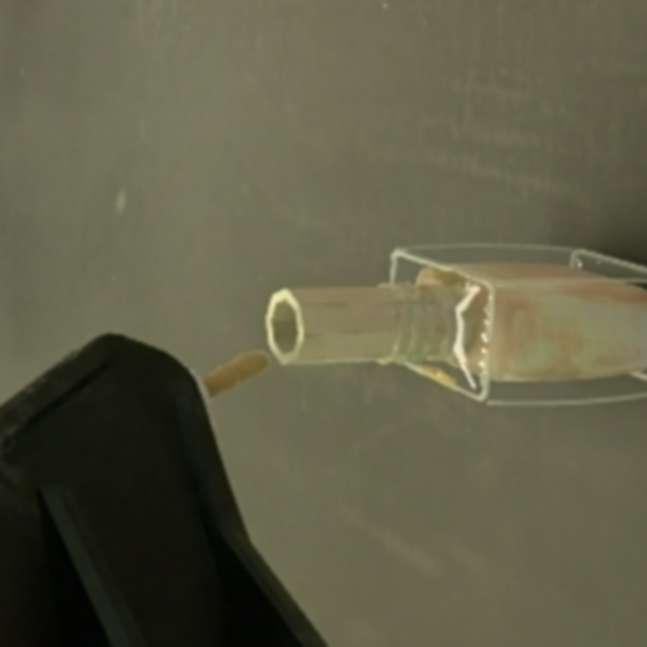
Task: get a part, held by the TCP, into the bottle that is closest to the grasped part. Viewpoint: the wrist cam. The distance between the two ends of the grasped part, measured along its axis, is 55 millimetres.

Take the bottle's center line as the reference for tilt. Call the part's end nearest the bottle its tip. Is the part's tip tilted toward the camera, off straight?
No.

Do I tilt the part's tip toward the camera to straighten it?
Yes.

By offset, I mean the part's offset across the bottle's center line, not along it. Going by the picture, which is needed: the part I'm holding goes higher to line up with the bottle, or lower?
higher

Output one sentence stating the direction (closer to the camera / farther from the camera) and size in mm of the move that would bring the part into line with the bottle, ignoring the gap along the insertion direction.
Move it 2.5 mm closer to the camera.

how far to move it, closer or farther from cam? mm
closer, 2.5 mm

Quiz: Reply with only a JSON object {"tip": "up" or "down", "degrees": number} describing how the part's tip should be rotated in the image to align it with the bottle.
{"tip": "down", "degrees": 13}

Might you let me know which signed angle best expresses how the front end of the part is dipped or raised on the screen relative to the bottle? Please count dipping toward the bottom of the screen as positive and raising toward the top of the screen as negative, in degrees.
-13°
